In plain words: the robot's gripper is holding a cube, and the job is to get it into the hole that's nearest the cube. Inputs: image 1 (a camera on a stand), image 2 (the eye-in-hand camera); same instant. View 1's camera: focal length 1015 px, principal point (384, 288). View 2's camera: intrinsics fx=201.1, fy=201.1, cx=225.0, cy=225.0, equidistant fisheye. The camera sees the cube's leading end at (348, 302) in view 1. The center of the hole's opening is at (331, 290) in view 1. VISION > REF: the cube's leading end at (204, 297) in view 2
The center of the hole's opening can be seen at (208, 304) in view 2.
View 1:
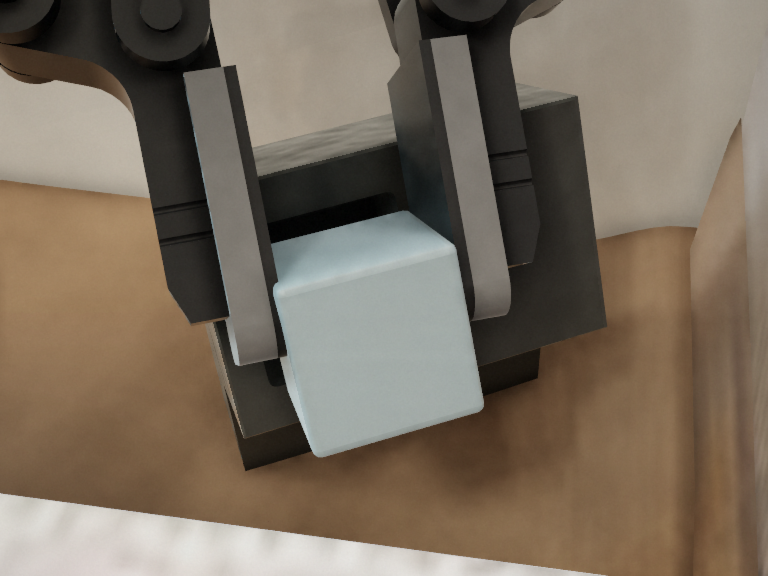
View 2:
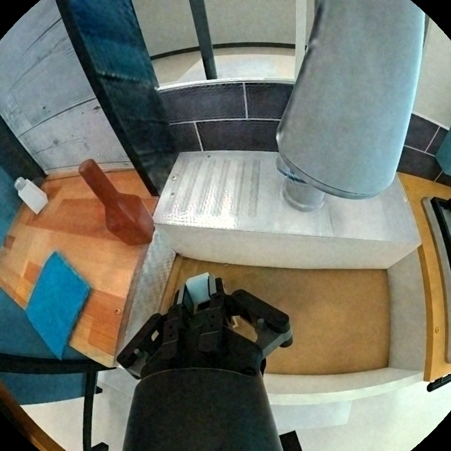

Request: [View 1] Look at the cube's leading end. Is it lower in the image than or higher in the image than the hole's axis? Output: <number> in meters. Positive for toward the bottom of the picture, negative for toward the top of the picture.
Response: -0.0003

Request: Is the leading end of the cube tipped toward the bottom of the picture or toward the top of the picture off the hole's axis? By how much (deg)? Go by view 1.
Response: 1° down

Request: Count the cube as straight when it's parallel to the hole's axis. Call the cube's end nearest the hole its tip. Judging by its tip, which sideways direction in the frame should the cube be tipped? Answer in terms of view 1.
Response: Left

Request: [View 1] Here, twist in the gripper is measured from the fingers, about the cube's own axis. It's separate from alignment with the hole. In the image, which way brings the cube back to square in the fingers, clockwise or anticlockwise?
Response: clockwise

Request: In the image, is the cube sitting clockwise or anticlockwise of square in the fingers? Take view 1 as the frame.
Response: anticlockwise
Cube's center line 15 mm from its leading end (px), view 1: (369, 332)
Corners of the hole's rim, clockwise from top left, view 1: (230, 233), (394, 190), (423, 343), (270, 388)
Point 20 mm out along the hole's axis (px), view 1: (365, 329)
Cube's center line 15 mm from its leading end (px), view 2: (200, 285)
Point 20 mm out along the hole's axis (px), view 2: (201, 287)
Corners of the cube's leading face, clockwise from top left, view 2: (195, 297), (215, 291), (215, 297), (193, 304)
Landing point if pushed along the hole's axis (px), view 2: (207, 304)
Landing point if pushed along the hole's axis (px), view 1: (335, 288)

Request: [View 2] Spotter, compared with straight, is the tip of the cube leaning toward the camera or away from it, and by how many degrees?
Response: Away from the camera, 2°

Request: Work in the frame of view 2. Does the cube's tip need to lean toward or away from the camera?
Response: It needs to lean toward the camera.
